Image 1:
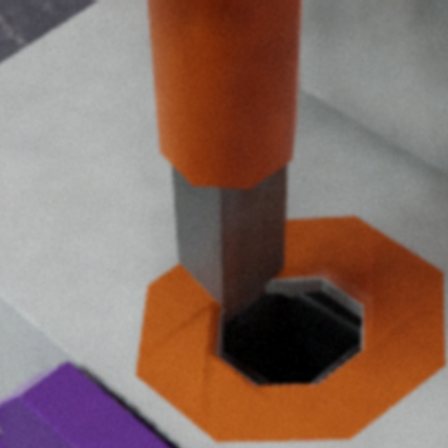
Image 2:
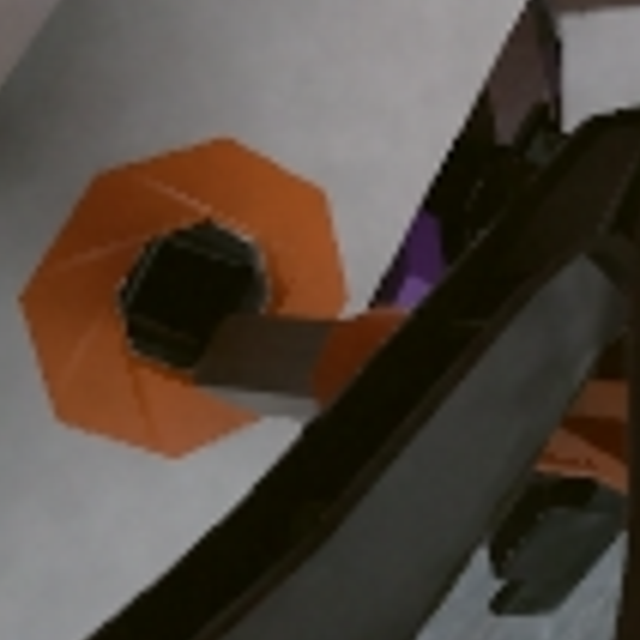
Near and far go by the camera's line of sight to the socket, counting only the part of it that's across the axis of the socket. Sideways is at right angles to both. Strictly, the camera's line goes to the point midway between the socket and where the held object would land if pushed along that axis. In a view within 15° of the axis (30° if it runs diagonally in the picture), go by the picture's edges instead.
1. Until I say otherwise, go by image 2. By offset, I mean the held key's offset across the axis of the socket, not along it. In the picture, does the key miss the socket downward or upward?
It misses downward in the picture.

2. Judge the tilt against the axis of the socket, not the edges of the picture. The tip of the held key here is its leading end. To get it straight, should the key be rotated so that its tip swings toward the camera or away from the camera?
Away from the camera

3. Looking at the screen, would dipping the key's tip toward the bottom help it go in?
No

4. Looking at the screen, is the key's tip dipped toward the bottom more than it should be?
Yes

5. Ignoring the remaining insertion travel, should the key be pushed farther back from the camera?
No.
